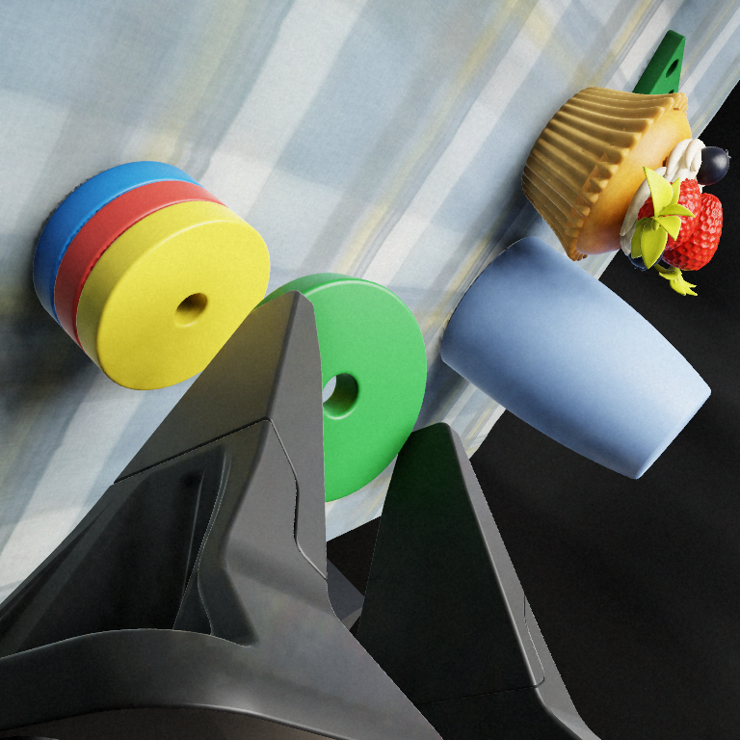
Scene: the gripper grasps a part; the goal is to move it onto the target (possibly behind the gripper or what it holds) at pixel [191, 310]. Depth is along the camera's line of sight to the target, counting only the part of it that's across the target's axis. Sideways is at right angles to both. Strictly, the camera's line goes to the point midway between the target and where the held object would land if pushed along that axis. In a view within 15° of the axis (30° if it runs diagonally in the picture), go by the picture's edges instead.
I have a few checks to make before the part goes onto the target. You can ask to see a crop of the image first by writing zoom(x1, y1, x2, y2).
zoom(20, 150, 480, 610)
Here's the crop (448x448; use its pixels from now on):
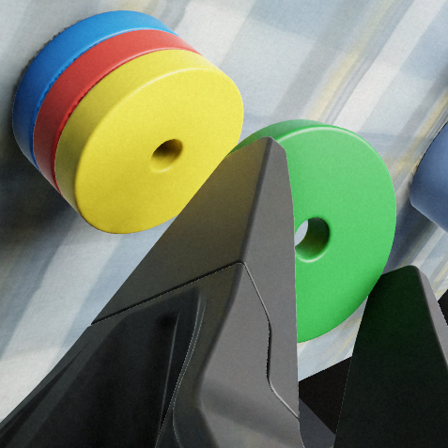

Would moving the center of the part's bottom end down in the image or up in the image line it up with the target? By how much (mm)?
down, 6.3 mm

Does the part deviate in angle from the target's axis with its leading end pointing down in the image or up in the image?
down

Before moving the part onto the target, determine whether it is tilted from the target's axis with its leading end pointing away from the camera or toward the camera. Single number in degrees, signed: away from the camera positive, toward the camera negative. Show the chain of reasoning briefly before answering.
If it were straight, the part would be seen about 65° from end-on
It's seen about 38° from end-on
Its tail end leans 65 - 38 = 27° toward the camera, so its leading end points away from the camera
=> 27
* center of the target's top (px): x=167, y=156
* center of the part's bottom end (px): x=289, y=227
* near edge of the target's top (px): x=113, y=109
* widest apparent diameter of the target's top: 204 px
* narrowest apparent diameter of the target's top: 124 px
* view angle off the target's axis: 54°
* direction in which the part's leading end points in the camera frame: [-0.61, -0.26, 0.75]
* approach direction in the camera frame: [-0.70, -0.60, 0.38]
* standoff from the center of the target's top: 32.8 mm
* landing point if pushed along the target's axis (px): x=187, y=134
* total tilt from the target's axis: 29°
